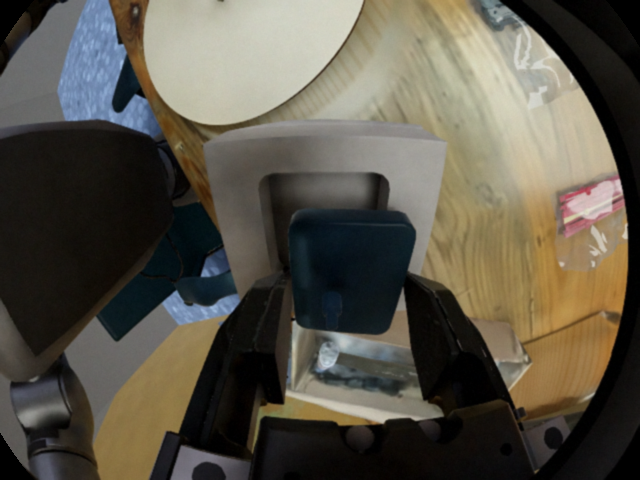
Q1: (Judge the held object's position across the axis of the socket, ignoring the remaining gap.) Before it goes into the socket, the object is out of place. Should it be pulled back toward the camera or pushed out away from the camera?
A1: Pulled back
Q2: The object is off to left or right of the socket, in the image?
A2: Right
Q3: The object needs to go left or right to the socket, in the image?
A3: Left
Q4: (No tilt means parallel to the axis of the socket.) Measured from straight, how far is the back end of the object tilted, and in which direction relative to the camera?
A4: 3°, toward the camera
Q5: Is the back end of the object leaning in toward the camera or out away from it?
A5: toward
